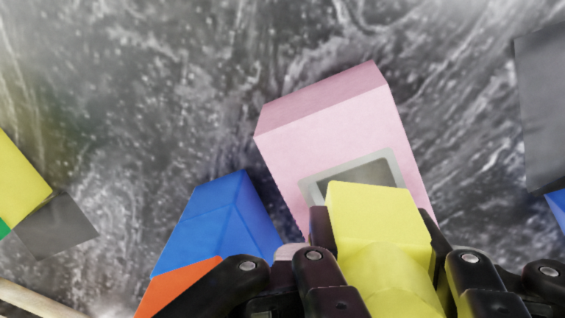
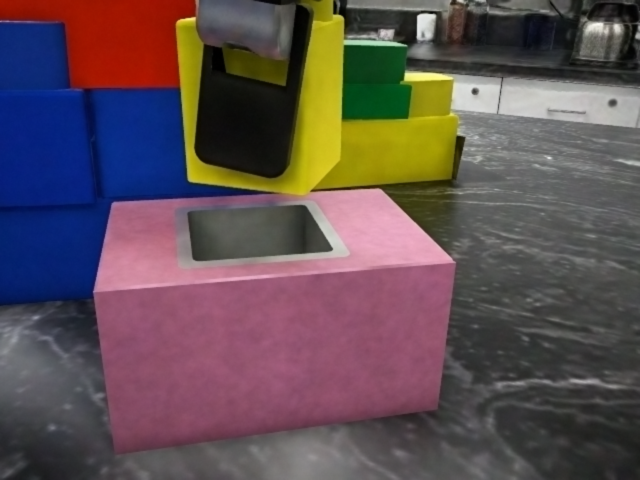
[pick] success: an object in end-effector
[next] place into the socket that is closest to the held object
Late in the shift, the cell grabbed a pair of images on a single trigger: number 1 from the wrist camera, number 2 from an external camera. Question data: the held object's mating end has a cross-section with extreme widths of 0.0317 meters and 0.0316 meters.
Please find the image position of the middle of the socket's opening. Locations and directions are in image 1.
(359, 204)
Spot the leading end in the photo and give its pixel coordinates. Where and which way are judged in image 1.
(361, 218)
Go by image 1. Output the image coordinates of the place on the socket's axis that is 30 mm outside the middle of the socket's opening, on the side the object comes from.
(368, 245)
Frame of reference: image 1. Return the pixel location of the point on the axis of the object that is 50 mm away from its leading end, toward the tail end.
(385, 311)
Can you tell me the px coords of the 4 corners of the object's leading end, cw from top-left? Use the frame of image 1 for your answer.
(328, 179), (410, 188), (391, 254), (316, 246)
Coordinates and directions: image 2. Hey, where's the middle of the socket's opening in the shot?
(255, 229)
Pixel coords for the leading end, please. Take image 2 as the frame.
(268, 169)
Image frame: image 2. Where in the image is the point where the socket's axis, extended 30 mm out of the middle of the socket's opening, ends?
(254, 120)
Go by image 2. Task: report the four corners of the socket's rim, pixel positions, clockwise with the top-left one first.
(187, 211), (305, 204), (334, 251), (192, 261)
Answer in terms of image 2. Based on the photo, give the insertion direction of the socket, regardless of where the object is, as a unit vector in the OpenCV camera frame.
[-0.03, 0.92, 0.39]
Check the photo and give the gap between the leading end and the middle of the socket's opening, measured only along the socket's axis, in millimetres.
17.0 mm
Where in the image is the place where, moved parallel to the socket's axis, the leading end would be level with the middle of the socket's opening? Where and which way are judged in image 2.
(268, 229)
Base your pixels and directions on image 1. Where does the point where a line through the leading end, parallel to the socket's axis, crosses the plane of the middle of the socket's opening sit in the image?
(357, 197)
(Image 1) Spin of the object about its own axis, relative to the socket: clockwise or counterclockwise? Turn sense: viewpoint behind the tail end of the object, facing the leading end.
Clockwise
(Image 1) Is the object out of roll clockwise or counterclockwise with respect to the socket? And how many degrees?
Clockwise, 31°
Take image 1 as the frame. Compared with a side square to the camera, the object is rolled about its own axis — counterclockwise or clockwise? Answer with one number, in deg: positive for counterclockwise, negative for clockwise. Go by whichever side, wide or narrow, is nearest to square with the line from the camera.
-23
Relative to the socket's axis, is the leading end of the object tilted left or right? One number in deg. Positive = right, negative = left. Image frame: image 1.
-1
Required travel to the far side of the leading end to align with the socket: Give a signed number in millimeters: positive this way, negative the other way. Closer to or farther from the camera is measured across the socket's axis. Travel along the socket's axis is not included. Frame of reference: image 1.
+3.5
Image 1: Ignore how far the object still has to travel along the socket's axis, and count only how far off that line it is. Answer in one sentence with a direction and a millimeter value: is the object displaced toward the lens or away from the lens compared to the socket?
It is displaced 3.5 mm toward the lens.
